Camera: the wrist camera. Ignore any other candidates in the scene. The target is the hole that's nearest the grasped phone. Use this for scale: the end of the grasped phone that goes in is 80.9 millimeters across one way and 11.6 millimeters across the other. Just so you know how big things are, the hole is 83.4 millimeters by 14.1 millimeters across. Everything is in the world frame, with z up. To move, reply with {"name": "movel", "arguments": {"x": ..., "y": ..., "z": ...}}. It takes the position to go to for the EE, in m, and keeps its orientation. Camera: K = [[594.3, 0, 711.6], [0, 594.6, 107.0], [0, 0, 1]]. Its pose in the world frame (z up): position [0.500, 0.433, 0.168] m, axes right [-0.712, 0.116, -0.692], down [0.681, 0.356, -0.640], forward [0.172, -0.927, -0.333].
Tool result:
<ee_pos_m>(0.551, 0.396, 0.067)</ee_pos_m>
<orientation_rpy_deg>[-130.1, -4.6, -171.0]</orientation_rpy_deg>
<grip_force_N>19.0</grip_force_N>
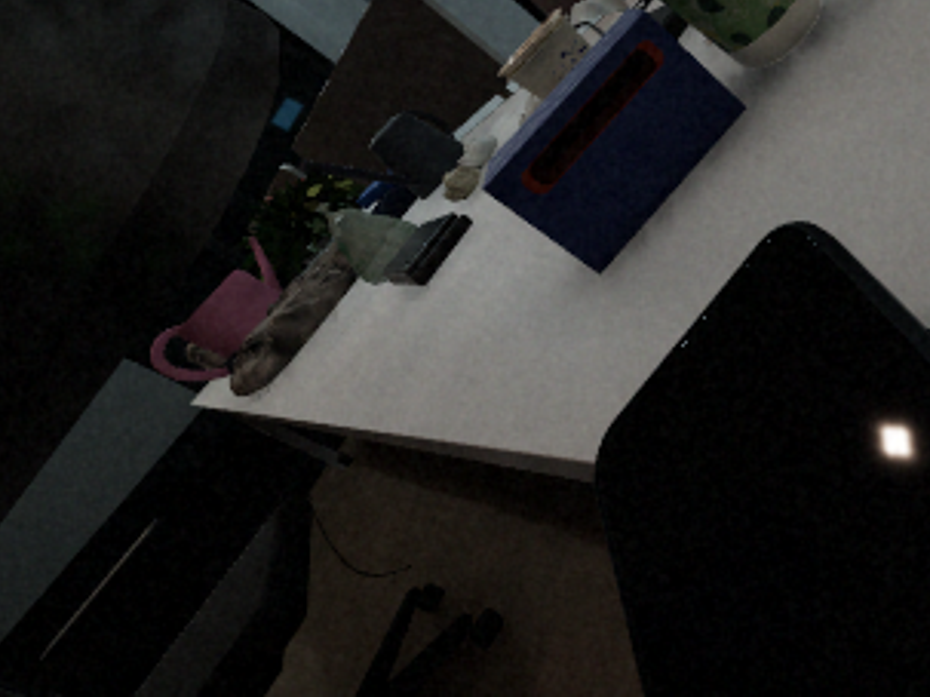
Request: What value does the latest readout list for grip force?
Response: 19.0 N

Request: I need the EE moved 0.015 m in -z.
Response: {"name": "movel", "arguments": {"x": 0.551, "y": 0.396, "z": 0.052}}
